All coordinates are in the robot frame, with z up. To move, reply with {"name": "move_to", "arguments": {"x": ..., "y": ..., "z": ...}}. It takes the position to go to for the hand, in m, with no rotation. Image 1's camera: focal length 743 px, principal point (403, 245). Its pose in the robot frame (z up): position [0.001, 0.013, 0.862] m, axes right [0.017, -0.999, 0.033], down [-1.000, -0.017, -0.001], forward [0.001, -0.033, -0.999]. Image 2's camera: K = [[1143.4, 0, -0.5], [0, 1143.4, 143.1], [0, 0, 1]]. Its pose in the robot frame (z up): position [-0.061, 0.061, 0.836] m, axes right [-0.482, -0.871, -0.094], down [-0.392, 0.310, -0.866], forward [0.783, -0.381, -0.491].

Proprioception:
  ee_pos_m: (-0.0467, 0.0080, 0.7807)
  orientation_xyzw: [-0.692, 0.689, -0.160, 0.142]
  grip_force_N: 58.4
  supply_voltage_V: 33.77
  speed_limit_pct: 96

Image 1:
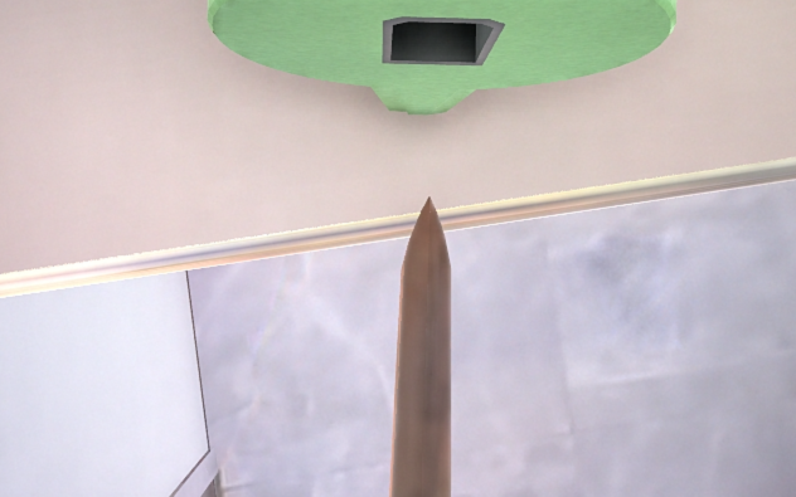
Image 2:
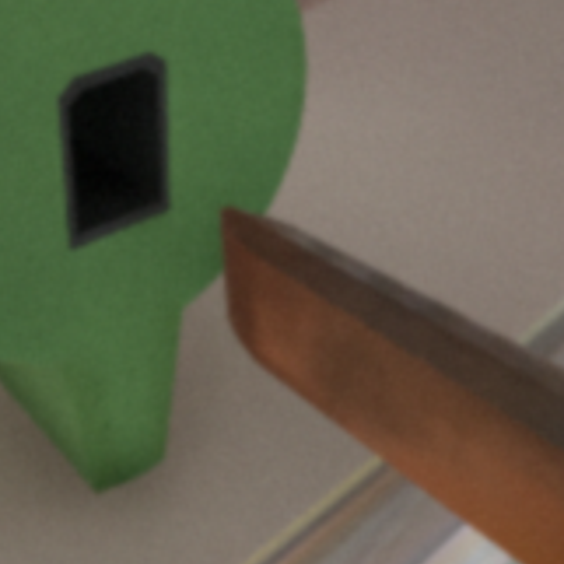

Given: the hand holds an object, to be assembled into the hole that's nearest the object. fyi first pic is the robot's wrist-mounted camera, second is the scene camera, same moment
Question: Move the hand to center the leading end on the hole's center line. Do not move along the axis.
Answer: {"name": "move_to", "arguments": {"x": -0.0467, "y": 0.0071, "z": 0.7834}}
